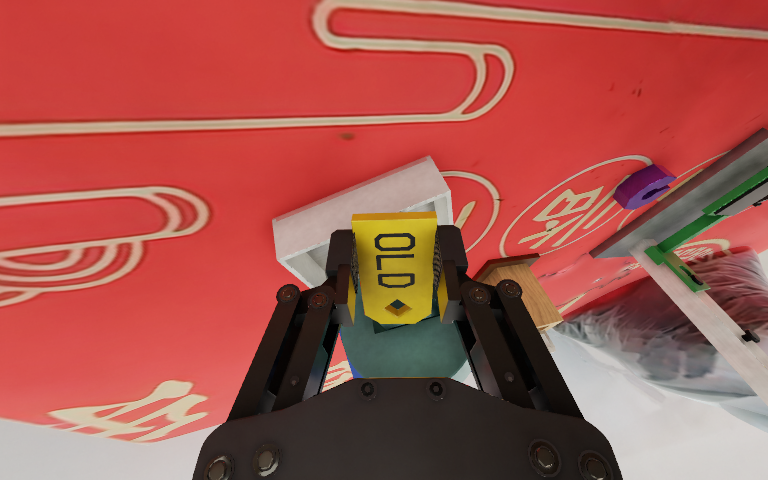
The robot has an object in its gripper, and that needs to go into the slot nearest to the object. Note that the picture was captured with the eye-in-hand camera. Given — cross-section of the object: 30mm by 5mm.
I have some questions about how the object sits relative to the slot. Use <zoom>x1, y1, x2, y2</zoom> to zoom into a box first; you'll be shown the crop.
<zoom>300, 150, 530, 380</zoom>
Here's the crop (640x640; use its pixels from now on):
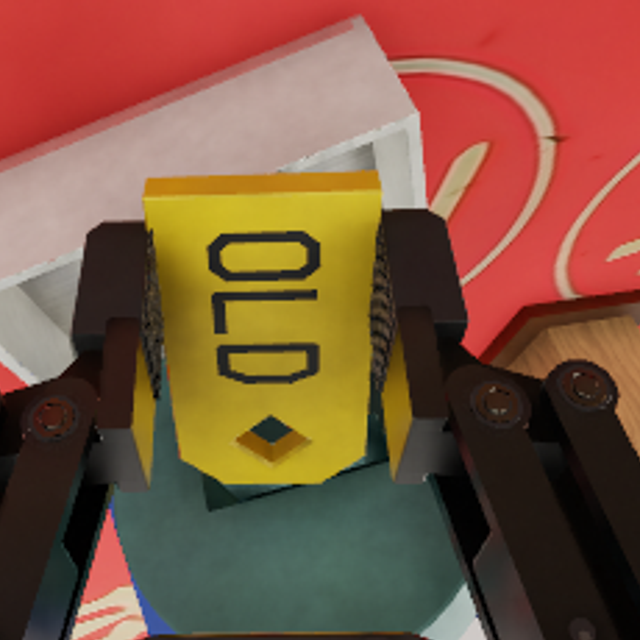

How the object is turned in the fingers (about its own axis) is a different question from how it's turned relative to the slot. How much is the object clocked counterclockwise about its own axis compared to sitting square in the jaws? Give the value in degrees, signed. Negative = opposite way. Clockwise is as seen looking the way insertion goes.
-1

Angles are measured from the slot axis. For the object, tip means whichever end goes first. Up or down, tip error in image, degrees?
Down 21°

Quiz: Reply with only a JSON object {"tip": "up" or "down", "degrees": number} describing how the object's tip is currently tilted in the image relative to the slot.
{"tip": "down", "degrees": 21}

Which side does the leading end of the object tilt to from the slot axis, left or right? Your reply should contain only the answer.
left

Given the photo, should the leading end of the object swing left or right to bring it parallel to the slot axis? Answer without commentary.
right

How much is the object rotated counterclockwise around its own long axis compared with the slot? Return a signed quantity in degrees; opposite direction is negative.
-10

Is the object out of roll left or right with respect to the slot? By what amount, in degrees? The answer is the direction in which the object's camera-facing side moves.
10° left

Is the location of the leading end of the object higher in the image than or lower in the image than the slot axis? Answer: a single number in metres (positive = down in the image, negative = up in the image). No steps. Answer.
0.0039

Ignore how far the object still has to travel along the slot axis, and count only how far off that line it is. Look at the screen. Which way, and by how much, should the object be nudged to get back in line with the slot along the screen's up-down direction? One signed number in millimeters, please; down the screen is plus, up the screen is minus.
-3.9 mm
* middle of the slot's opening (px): (292, 462)
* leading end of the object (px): (272, 472)
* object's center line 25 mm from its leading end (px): (268, 370)
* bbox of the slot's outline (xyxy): [199, 412, 391, 512]
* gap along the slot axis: 0.0086 m
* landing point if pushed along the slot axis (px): (283, 485)
